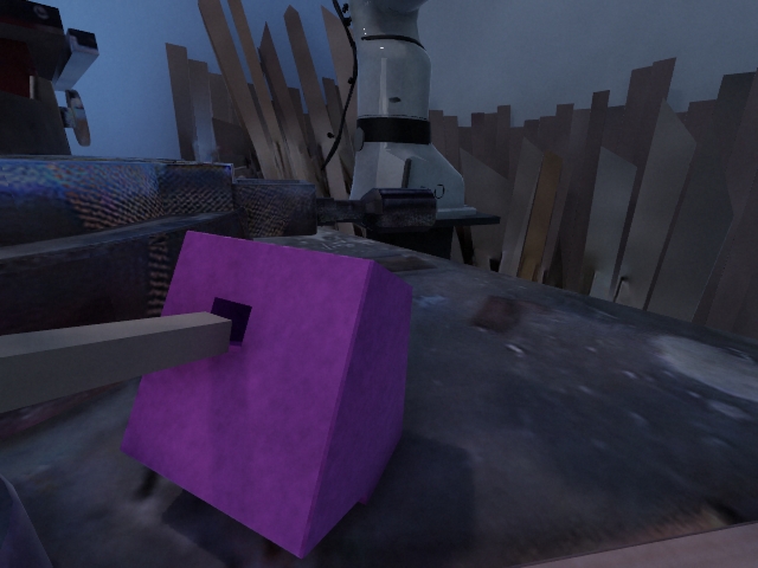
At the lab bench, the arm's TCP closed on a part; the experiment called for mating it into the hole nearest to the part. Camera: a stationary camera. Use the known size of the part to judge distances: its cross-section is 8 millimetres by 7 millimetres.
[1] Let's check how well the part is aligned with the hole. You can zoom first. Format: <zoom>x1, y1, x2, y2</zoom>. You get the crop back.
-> <zoom>40, 210, 300, 470</zoom>
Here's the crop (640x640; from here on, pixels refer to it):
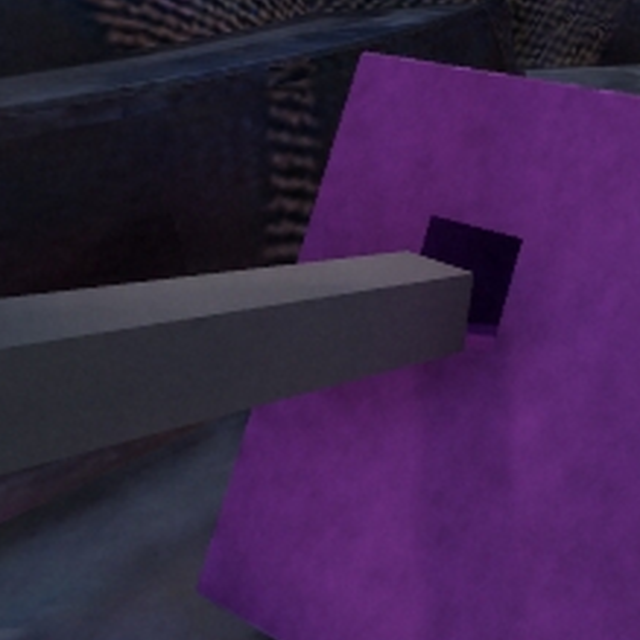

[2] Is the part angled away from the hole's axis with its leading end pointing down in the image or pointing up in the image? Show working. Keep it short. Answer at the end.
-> Leading end at (434, 300)
20 mm back along its center line: (172, 349)
If it were straight, that would be at (186, 285)
The difference has a component of 66.6 px down in the image
At about 15.94 px/mm, that's 66.6 / 15.94 = 4.2 mm
Its rear end leans asin(4.2 / 20) = 12° that way, so its leading end points up in the image
Final answer: Up

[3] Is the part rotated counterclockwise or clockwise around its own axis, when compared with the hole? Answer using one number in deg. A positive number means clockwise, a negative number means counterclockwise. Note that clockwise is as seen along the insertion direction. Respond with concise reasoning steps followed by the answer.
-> Across its leading end, its midline runs from (429, 338) to (440, 261)
Matched to the hole, that would run from (430, 339) to (439, 261)
So it's rolled about 2° clockwise
Final answer: 2

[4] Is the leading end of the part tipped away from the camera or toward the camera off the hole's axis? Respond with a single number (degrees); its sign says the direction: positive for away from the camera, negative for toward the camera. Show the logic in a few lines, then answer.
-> If it were straight, the part would be seen about 47° from end-on
It's seen about 50° from end-on
Its rear end leans 50 - 47 = 3° away from the camera, so its leading end points toward the camera
Final answer: -3

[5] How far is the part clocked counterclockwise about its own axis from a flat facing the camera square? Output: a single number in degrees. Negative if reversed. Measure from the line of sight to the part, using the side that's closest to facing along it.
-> -23

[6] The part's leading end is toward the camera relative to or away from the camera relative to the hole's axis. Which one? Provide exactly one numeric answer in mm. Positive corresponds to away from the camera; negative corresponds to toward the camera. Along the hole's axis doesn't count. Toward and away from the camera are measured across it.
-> 0.1
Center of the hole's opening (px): (460, 281)
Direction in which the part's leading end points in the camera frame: [0.39, -0.03, 0.92]
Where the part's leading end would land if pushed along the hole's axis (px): (456, 301)
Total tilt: 12 deg
